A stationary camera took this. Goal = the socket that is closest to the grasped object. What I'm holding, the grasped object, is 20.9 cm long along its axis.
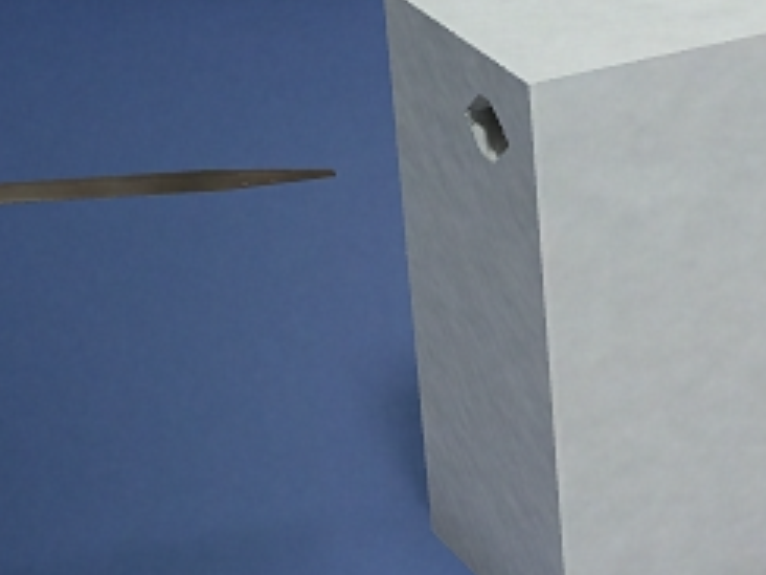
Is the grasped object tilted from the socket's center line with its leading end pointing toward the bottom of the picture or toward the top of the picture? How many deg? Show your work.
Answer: Leading end at (334, 172)
20 mm back along its center line: (96, 188)
If it were straight, that would be at (103, 224)
The difference has a component of 36.6 px toward the top of the picture
At about 12.38 px/mm, that's 36.6 / 12.38 = 3.0 mm
Its rear end leans asin(3.0 / 20) = 9° that way, so its leading end points toward the bottom of the picture
So: 9° down
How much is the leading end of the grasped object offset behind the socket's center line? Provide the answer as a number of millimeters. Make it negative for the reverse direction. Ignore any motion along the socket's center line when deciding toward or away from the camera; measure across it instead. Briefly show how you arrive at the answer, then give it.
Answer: Leading end at (334, 172), socket at (487, 128)
Gap along the axis ≈ 17.0 mm
Pushed straight in, it lands at (518, 131)
Its miss has a component of 30.3 px toward the viewer
Scale that way ≈ 4.18 px/mm
Offset = 30.3 / 4.18 = 7.2 mm
So: -7.2
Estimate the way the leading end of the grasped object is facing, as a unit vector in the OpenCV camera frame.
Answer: [0.89, -0.08, 0.45]
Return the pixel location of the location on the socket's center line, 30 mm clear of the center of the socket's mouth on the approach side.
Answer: (159, 200)
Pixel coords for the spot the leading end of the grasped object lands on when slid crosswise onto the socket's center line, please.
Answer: (305, 168)
